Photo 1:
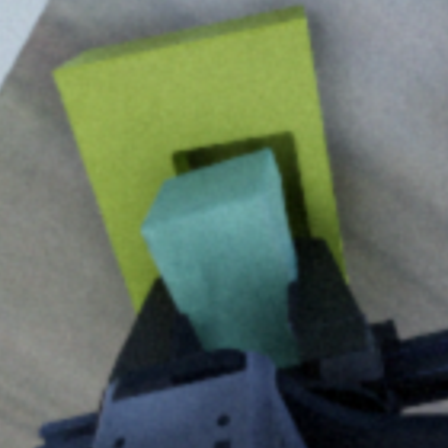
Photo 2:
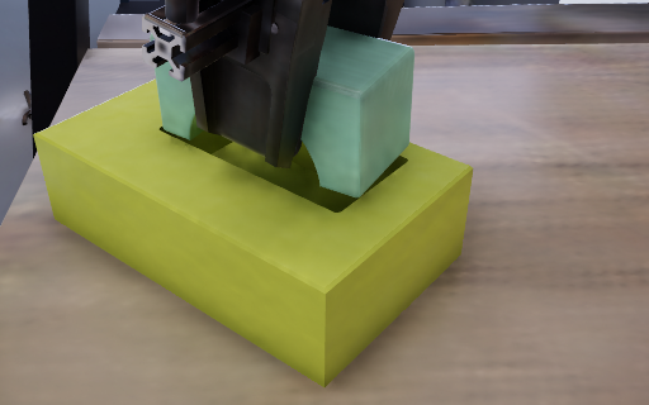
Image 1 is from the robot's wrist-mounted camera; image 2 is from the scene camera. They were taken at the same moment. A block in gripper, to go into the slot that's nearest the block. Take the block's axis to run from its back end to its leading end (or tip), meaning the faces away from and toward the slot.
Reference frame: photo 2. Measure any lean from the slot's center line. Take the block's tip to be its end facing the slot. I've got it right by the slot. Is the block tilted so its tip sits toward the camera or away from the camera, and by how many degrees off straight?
Tip away from the camera, 2°
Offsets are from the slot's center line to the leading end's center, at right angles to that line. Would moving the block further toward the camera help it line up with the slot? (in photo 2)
No
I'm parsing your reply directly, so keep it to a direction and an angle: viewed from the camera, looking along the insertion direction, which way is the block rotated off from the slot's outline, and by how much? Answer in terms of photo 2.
counterclockwise 8°
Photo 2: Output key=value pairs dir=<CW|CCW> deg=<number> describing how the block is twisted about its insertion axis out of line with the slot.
dir=CCW deg=8
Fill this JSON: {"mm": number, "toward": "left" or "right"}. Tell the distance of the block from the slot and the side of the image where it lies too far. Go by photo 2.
{"mm": 1, "toward": "right"}
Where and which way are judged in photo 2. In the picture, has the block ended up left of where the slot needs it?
No
